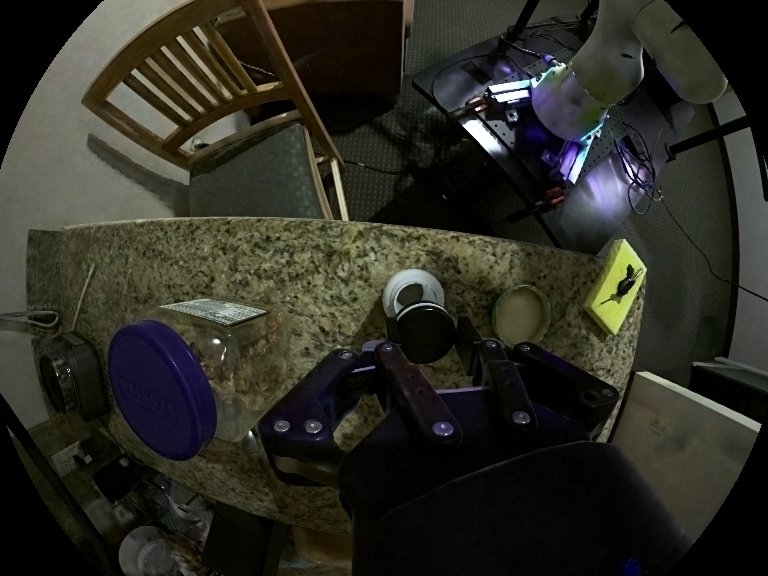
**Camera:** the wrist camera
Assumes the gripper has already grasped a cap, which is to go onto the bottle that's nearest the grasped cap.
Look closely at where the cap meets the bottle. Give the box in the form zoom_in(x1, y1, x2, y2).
zoom_in(330, 240, 490, 400)
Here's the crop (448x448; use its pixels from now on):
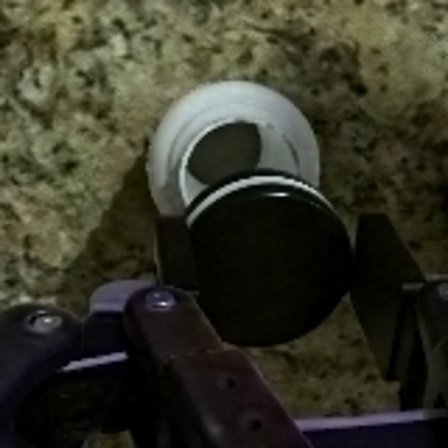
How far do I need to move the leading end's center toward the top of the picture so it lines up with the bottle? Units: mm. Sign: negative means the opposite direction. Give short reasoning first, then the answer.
Leading end at [256, 247], bottle at [240, 177]
Gap along the axis ≈ 19.4 mm
Pushed straight on, it lands at [249, 232]
Its miss has a component of 54.6 px toward the bottom of the picture
Scale that way ≈ 3.8 px/mm
Offset = 54.6 / 3.8 = 14.4 mm
Final answer: 14.4
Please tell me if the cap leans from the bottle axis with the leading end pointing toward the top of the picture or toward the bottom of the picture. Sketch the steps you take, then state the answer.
Leading end at [256, 247]
10 mm back along its center line: [264, 266]
If it were straight, that would be at [260, 257]
The difference has a component of 9.9 px toward the bottom of the picture
At about 4.33 px/mm, that's 9.9 / 4.33 = 2.3 mm
Its tail end leans asin(2.3 / 10) = 13° that way, so its leading end points toward the top of the picture
Final answer: Up
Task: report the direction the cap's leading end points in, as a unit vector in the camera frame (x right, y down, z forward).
[-0.06, -0.29, 0.96]
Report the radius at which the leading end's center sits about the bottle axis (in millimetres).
14.5 mm
